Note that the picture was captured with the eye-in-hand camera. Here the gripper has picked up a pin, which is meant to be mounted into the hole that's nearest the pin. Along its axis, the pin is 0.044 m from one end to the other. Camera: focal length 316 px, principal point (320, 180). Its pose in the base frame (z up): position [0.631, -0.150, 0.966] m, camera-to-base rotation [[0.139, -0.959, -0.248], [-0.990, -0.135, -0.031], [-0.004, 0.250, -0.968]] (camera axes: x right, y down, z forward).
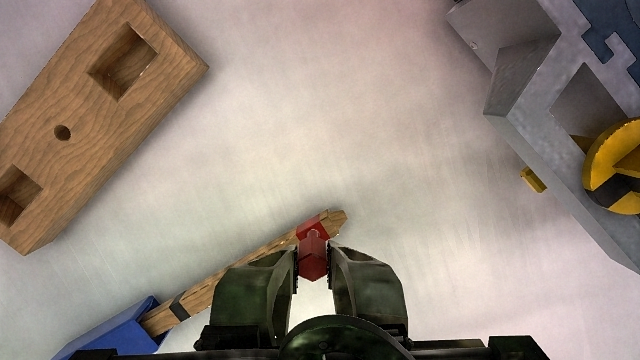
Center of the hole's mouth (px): (313, 236)
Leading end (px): (312, 230)
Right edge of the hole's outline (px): (321, 237)
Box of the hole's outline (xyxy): [305, 229, 321, 244]
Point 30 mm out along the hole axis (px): (312, 257)
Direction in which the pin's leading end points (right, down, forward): [-0.02, -0.32, 0.95]
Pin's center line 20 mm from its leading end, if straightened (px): (311, 243)
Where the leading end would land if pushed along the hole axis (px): (312, 227)
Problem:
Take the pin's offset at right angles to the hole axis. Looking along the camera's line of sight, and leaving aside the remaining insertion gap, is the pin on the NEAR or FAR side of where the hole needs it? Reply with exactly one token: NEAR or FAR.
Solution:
NEAR
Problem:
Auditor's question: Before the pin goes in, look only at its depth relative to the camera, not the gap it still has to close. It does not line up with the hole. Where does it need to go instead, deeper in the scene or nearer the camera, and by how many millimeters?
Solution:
Deeper in the scene, 7 mm
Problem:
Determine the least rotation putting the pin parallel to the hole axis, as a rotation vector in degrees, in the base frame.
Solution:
[-2, 4, 0]
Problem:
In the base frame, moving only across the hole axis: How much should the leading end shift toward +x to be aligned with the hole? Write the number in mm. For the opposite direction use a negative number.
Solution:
-7
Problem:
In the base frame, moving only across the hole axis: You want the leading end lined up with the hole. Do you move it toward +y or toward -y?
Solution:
-y
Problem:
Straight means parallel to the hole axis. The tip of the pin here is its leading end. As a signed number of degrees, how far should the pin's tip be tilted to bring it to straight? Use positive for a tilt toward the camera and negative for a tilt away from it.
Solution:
-4°
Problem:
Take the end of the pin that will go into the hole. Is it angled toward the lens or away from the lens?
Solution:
Toward the lens
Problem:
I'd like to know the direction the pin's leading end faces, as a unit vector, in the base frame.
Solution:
[0.07, 0.03, -1.00]
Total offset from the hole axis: 7 mm
